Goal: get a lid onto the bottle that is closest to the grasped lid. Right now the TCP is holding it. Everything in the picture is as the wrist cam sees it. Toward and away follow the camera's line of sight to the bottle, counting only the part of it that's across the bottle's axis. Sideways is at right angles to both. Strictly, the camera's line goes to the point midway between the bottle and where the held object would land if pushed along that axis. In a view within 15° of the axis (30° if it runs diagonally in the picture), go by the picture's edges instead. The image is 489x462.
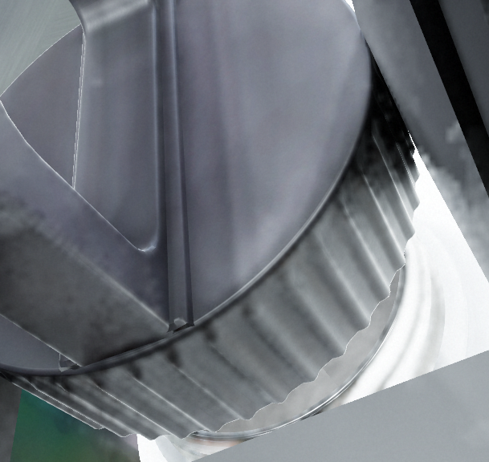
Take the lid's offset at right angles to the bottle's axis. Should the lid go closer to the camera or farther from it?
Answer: Farther
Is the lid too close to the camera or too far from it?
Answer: Too close
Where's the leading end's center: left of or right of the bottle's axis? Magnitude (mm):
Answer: 0.3 mm right
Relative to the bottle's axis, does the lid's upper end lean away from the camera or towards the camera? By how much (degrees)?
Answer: 2° towards
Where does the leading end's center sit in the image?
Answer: (205, 228)
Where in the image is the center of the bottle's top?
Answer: (252, 287)
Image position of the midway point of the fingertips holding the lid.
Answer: (180, 165)
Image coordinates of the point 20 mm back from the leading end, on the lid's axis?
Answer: (136, 148)
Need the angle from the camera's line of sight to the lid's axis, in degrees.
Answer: 46
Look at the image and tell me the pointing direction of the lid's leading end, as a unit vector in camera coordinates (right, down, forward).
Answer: [0.43, 0.54, 0.72]
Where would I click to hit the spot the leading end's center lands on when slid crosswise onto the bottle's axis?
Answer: (194, 217)
